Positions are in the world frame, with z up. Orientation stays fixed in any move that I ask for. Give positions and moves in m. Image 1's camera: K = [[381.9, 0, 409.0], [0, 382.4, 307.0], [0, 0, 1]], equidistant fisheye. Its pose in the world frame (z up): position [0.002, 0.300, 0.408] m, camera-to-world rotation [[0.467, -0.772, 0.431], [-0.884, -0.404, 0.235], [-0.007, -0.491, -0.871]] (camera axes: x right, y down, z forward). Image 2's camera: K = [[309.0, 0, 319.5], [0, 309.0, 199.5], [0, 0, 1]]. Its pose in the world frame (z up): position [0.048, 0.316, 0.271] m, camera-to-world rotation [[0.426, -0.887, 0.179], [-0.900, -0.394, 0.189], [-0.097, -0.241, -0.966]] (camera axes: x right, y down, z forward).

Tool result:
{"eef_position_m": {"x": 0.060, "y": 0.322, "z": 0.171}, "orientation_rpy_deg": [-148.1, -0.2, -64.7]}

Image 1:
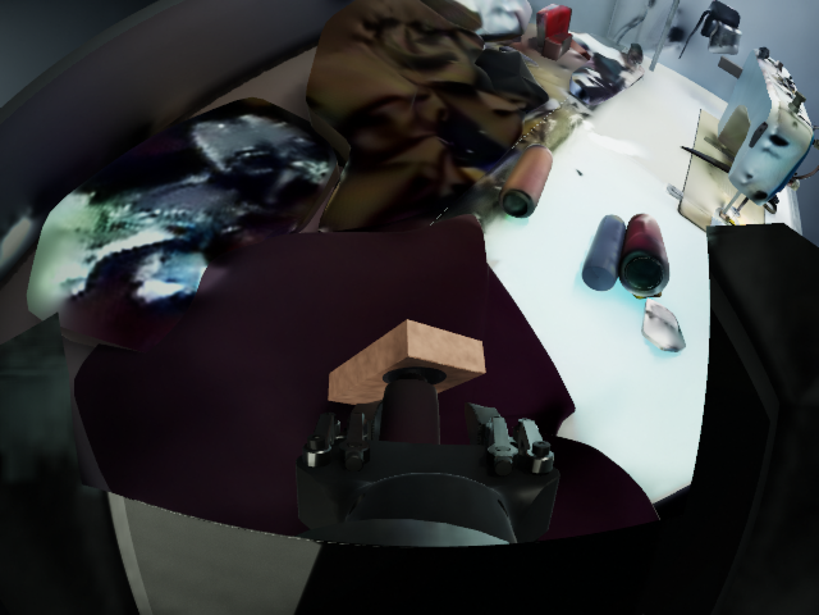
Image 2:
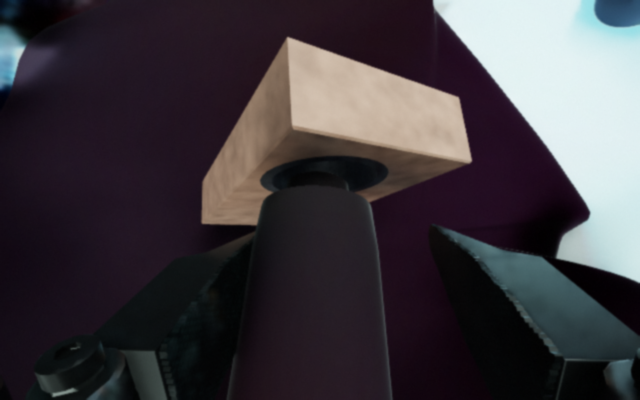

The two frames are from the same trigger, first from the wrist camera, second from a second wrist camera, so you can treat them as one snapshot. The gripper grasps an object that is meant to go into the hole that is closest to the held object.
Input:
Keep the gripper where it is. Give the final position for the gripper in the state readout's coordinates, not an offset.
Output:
{"x": 0.060, "y": 0.322, "z": 0.171}
